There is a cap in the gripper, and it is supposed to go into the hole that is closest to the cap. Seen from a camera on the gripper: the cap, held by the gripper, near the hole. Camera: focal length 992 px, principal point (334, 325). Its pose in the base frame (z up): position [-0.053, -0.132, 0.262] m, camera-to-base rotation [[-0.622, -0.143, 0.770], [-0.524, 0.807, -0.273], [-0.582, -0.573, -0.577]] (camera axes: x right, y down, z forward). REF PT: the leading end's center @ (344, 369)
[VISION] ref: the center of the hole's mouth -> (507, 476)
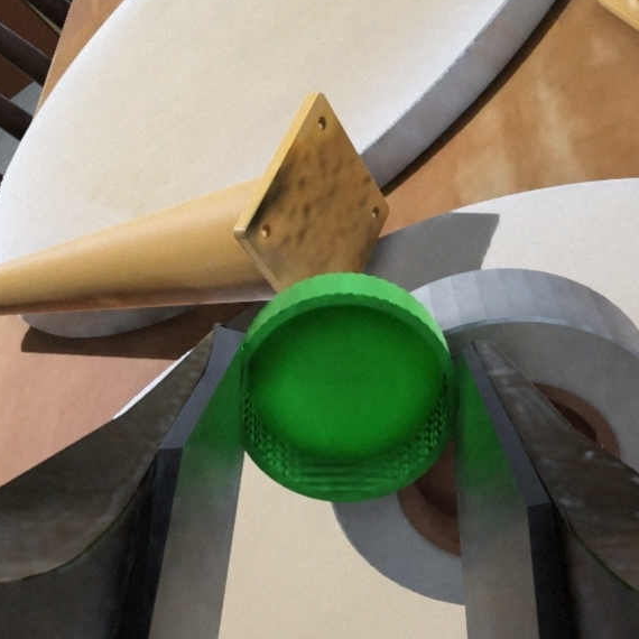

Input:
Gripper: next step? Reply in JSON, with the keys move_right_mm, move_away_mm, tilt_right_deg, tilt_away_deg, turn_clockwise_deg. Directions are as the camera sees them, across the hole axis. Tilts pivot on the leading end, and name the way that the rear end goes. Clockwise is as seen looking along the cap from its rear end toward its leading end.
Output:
{"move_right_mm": 23.7, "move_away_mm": 29.2, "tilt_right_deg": -1, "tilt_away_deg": 8, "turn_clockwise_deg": 0}
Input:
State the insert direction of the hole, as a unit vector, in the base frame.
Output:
[0.74, -0.63, -0.23]
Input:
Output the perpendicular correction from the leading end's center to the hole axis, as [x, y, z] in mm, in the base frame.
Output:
[-11.5, -0.5, -35.8]
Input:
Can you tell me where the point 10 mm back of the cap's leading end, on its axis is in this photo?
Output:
(344, 396)
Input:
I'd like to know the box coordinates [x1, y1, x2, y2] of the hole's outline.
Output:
[410, 394, 605, 551]
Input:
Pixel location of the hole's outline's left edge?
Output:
(410, 489)
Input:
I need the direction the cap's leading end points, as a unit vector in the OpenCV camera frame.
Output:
[0.00, -0.36, 0.93]
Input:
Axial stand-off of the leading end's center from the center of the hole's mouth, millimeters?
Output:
5.4 mm
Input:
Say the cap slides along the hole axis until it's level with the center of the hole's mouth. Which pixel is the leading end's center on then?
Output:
(343, 351)
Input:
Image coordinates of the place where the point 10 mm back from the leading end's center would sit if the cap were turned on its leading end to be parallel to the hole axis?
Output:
(344, 405)
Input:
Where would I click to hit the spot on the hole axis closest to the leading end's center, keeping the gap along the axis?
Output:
(512, 496)
